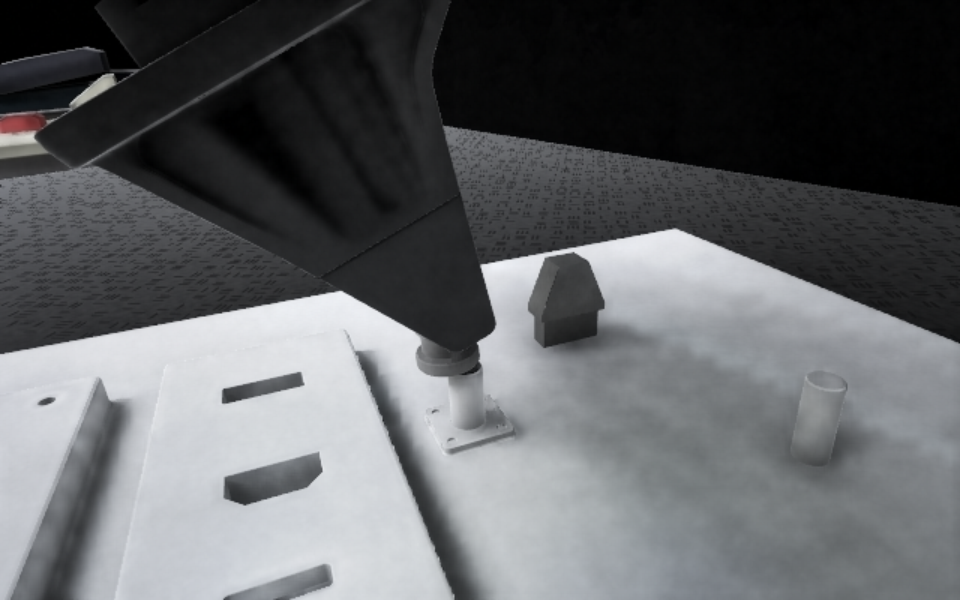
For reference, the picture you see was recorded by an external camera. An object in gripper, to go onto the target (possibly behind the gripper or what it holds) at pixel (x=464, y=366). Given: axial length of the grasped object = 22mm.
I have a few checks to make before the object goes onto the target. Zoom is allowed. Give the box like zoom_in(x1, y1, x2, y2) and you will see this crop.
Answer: zoom_in(360, 300, 510, 450)
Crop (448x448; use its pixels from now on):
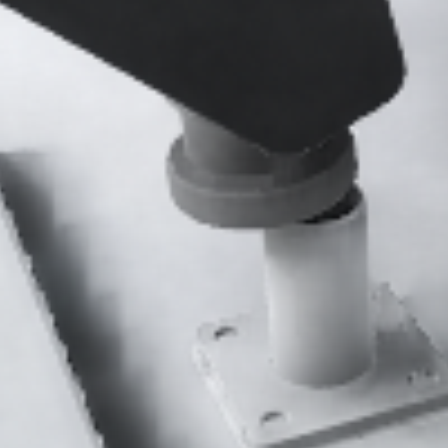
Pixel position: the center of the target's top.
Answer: (312, 197)
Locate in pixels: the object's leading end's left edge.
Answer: (170, 194)
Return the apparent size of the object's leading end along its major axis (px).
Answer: 189
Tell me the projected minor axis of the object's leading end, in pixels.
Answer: 94
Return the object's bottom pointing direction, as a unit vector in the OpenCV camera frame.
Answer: [0.10, 0.91, 0.41]
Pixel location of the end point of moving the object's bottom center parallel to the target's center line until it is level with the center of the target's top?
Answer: (266, 206)
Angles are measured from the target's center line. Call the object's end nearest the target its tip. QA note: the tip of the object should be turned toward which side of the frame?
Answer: Left
